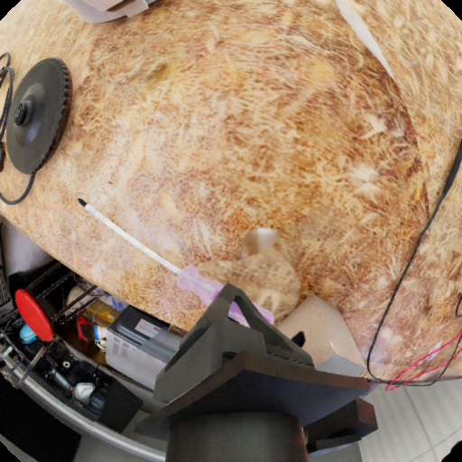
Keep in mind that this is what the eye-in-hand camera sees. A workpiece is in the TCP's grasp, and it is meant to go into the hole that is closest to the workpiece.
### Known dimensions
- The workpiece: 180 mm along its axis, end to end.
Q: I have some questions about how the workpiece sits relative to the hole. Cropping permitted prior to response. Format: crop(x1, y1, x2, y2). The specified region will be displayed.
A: crop(220, 280, 330, 390)
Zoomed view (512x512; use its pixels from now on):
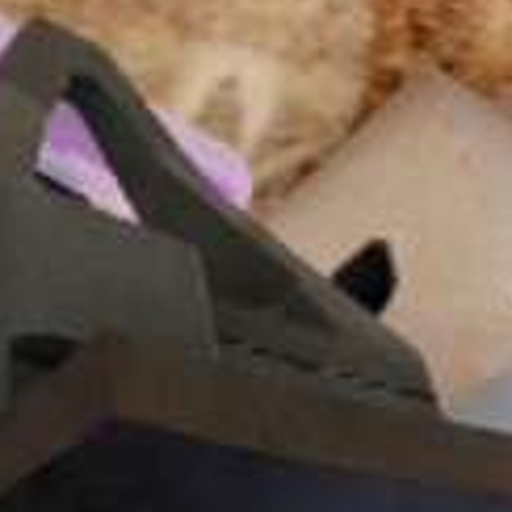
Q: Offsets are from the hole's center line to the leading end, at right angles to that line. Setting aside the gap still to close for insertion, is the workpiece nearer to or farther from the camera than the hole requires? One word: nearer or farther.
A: nearer
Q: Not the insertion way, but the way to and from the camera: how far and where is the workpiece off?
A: 5.8 mm too close to the camera
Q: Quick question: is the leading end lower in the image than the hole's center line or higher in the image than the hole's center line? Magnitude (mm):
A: Higher, 2.0 mm
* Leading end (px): (229, 208)
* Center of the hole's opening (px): (357, 290)
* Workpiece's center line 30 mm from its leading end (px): (84, 131)
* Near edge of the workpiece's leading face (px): (248, 219)
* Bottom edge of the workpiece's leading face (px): (207, 246)
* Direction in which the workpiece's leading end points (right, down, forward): [0.83, 0.55, 0.11]
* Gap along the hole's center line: 36.4 mm
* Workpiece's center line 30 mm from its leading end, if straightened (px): (86, 125)
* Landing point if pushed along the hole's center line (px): (378, 289)
